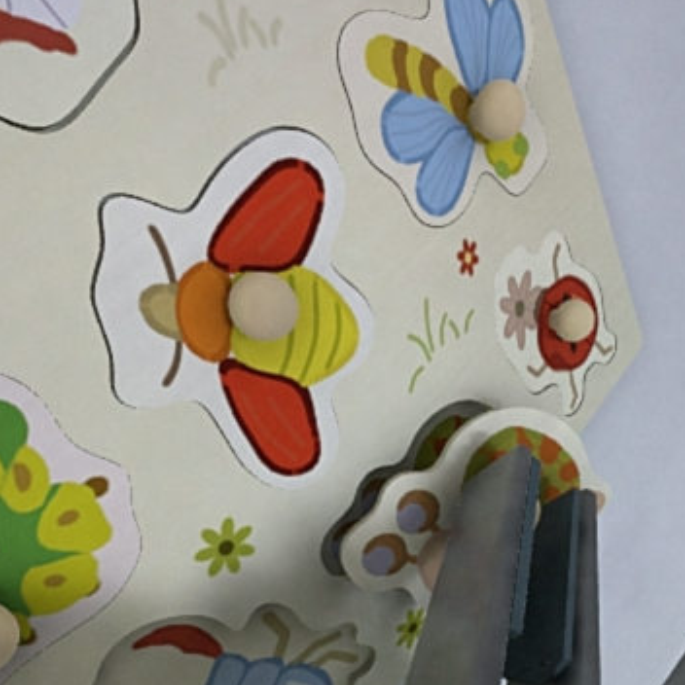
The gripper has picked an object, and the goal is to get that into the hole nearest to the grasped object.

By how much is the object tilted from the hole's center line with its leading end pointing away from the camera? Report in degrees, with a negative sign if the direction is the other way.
24
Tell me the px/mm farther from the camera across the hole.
2.4
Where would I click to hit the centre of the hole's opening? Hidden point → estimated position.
(437, 505)
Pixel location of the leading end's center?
(481, 519)
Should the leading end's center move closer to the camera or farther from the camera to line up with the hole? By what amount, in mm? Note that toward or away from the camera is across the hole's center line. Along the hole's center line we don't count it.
0.5 mm farther
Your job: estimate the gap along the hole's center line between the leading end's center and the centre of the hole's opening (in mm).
17.8
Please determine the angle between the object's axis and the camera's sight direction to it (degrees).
26
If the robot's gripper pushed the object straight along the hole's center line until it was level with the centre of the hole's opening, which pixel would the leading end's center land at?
(437, 501)
